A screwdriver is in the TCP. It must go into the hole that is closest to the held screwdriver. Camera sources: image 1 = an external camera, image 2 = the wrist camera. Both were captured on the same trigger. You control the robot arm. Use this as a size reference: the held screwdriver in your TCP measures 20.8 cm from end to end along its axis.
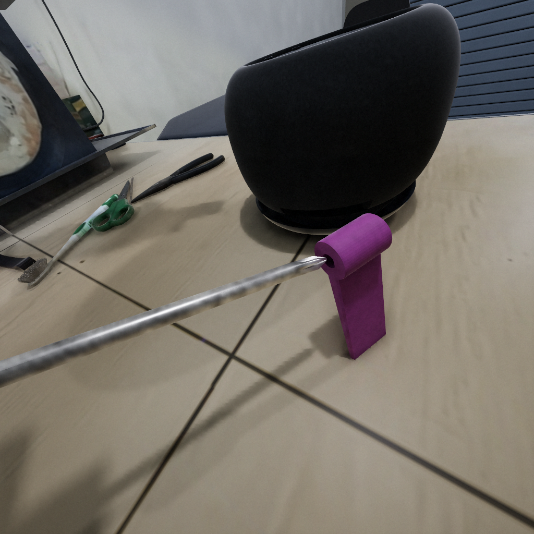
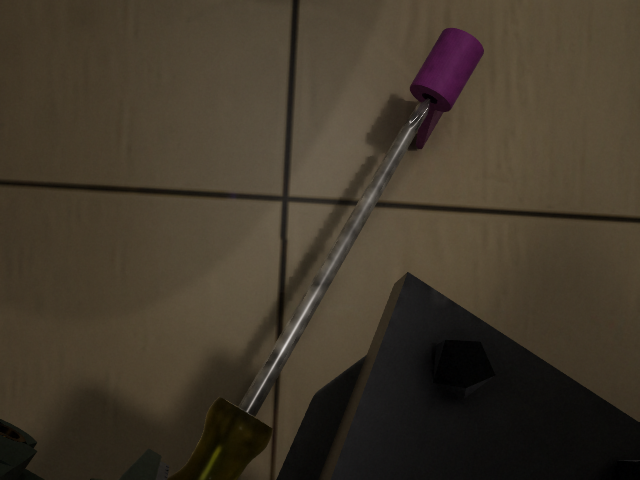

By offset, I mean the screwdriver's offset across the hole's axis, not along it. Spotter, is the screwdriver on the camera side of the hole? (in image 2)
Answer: Yes
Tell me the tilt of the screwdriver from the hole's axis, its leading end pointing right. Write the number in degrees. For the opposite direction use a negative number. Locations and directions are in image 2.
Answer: 0
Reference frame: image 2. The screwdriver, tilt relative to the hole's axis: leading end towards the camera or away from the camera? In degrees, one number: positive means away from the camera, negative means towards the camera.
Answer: +15
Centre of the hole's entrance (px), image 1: (328, 261)
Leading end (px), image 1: (325, 259)
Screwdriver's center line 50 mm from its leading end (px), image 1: (194, 305)
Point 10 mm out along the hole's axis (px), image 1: (308, 274)
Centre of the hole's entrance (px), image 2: (430, 98)
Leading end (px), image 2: (428, 99)
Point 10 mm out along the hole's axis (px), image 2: (416, 121)
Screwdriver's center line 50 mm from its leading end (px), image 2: (364, 208)
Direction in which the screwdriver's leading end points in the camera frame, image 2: [0.49, -0.81, 0.31]
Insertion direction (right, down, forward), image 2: [0.51, -0.86, 0.06]
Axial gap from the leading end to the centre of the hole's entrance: 0.0011 m
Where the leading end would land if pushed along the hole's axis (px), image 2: (430, 96)
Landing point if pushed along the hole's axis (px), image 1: (328, 257)
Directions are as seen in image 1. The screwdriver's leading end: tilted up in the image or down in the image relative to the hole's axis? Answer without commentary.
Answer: Down
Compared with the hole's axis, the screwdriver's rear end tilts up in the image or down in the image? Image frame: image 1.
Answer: Up
